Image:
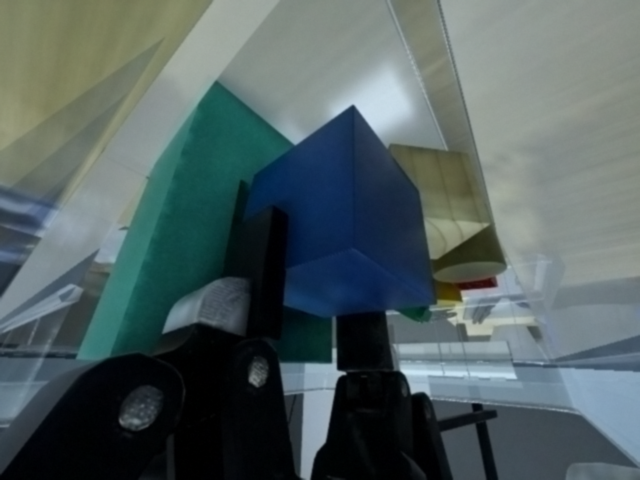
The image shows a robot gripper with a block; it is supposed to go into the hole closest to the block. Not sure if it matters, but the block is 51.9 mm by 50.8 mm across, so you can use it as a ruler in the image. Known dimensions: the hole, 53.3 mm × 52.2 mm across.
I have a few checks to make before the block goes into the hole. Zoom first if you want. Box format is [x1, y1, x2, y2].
[130, 60, 440, 370]
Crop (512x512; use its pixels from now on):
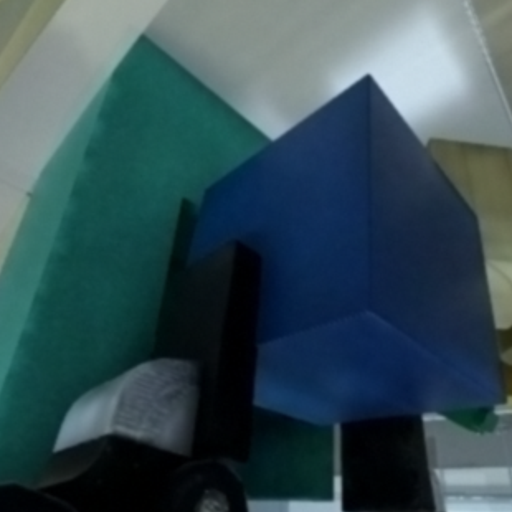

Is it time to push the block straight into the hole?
Not yet. Roll the block 4 deg counterclockwise, as seen from its rear end. Then push it straight in.
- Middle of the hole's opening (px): [249, 316]
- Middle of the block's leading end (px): [264, 312]
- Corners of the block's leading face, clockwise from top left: [204, 189], [328, 275], [320, 426], [157, 375]
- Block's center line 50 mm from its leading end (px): [433, 250]
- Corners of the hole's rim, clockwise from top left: [182, 196], [312, 272], [309, 424], [143, 390]
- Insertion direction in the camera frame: [-0.75, 0.28, 0.59]
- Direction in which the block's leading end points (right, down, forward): [-0.76, 0.27, 0.60]
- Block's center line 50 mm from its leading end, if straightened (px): [433, 249]
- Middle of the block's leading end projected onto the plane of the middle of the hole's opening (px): [249, 318]
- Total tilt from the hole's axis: 0 deg
